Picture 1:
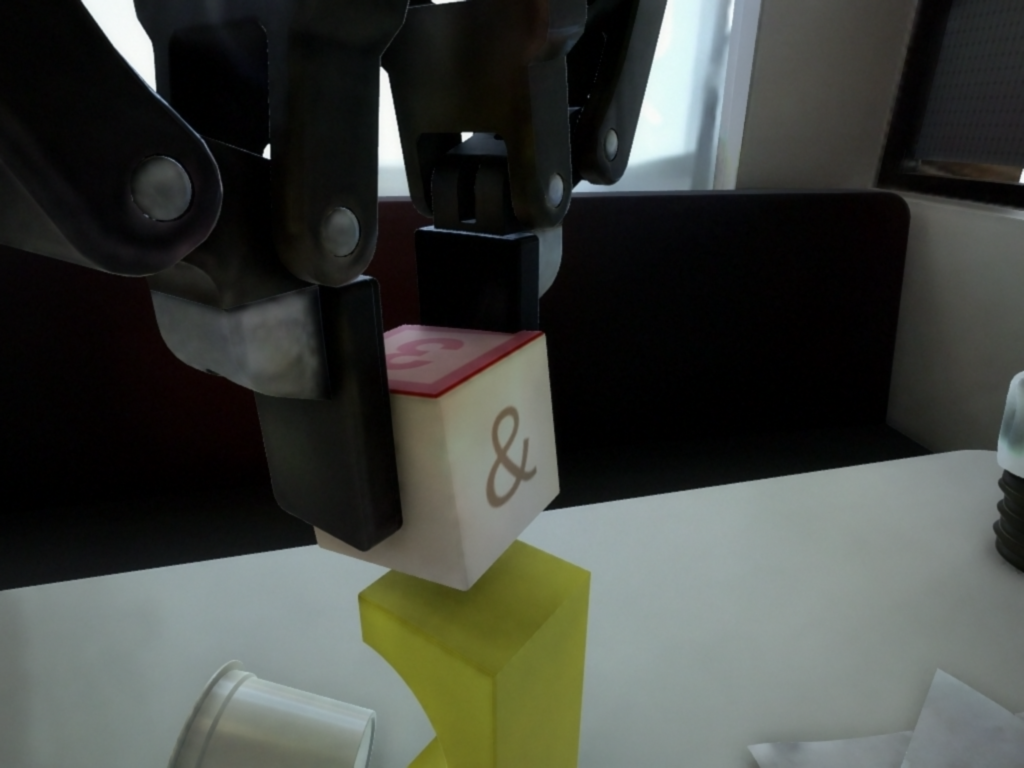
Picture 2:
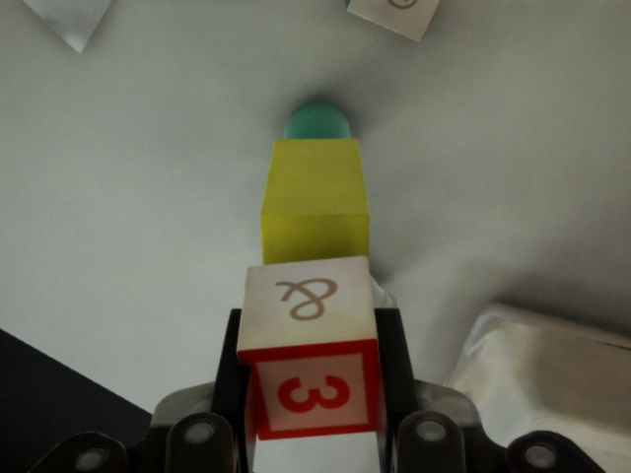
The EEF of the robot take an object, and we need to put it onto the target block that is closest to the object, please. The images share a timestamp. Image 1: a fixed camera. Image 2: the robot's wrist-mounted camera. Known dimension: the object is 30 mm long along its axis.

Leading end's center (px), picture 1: [443, 520]
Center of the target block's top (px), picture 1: [477, 582]
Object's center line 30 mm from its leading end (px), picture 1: [416, 353]
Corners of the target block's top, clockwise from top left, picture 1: [354, 595], [465, 513], [593, 570], [493, 679]
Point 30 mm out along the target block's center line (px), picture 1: [474, 424]
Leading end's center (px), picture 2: [313, 305]
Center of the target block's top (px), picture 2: [315, 262]
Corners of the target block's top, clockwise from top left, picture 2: [258, 214], [370, 213], [367, 307], [264, 308]
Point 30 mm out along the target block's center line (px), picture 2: [314, 327]
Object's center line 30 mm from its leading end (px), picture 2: [314, 393]
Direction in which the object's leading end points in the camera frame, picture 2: [-0.01, -0.57, 0.82]
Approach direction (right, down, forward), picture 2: [0.01, -0.46, 0.89]
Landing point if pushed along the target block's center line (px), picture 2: [313, 287]
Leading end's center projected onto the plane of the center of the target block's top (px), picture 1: [445, 563]

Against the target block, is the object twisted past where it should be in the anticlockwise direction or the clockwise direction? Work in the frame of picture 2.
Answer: anticlockwise

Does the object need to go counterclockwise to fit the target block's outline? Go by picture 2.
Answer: No

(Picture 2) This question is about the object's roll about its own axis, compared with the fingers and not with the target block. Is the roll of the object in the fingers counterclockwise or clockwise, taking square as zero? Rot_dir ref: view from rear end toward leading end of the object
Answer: Counterclockwise

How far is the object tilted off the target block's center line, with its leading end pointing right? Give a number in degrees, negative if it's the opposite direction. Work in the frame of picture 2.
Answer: -1

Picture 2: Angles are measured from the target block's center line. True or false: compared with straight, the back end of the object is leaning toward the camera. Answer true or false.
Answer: false

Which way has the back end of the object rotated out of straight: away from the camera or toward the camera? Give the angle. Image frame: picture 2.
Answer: Away from the camera, 7°

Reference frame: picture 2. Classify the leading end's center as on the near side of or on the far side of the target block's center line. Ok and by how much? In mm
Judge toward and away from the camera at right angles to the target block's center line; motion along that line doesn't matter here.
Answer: Far side, 8 mm

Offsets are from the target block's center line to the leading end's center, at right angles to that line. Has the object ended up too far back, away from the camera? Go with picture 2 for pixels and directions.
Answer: Yes
